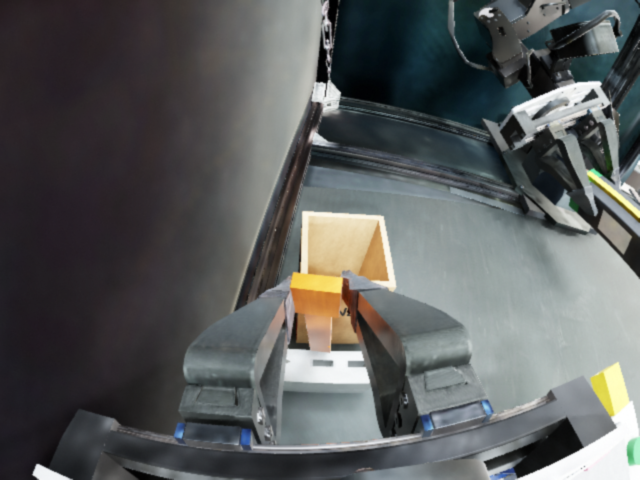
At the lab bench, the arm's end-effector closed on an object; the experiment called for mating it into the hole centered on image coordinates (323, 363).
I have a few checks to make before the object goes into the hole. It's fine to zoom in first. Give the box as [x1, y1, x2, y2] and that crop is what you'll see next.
[270, 290, 370, 390]
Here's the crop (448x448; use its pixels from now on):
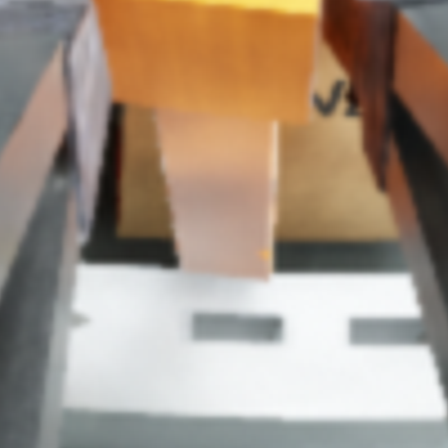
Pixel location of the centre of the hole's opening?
(237, 328)
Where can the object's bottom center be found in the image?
(226, 265)
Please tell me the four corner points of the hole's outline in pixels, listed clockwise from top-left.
(191, 312), (284, 315), (284, 344), (190, 340)
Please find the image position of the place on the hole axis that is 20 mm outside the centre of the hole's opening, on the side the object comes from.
(252, 295)
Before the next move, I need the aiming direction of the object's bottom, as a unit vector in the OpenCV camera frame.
[0.02, 0.62, 0.78]
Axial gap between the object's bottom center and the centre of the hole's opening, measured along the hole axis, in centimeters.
Hard to tell at this size: roughly 0.00 to 1.00 cm. A closer look would help.
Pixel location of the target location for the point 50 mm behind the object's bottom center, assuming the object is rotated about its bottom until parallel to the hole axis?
(265, 150)
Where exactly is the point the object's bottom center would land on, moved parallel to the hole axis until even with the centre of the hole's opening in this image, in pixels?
(224, 271)
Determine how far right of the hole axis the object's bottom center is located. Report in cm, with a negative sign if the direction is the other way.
-0.52
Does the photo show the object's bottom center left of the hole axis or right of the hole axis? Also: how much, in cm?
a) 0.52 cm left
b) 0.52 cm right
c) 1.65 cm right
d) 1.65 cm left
a
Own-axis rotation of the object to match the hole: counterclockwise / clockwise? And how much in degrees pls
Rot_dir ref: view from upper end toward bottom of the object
Counterclockwise, 7°
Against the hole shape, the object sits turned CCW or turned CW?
CW
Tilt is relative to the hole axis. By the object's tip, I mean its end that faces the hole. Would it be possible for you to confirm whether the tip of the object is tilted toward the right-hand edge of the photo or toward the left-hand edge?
It is tilted toward the right-hand edge.
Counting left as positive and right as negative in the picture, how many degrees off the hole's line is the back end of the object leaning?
6°
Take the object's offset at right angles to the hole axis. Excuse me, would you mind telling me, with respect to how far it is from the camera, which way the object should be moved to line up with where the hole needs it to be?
Nearer the camera
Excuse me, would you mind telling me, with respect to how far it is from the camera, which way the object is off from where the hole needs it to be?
Too far from the camera
